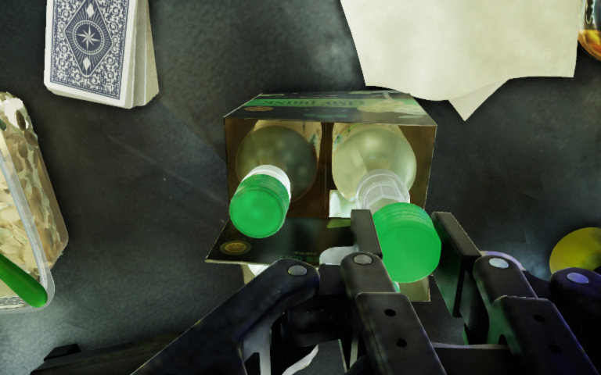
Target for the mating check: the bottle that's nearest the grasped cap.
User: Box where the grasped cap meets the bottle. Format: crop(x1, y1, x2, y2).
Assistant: crop(330, 140, 480, 290)
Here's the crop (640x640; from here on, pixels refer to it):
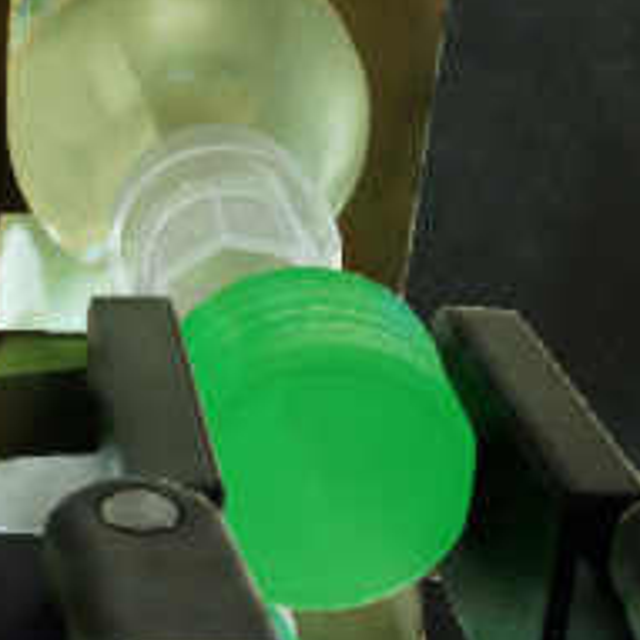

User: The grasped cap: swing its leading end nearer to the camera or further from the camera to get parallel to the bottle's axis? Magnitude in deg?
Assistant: further, 2°

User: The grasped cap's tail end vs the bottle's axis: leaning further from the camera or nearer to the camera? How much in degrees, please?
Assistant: further, 2°

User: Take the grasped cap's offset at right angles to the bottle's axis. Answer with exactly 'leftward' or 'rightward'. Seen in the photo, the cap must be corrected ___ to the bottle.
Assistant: leftward

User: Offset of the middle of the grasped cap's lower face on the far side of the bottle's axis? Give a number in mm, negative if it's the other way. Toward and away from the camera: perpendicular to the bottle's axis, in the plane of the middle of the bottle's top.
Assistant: -2.7

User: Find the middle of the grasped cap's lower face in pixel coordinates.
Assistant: [292, 387]

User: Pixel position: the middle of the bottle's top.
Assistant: [240, 324]

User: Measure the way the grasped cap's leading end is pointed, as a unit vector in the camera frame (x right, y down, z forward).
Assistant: [0.05, -0.37, 0.93]

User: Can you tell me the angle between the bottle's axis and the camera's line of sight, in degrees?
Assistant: 25°

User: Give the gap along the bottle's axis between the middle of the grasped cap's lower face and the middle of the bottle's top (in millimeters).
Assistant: 21.6 mm

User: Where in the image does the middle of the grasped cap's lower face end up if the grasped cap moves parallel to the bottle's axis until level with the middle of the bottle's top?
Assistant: [263, 293]

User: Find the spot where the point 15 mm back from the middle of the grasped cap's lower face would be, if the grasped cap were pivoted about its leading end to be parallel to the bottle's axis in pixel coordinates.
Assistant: [316, 466]
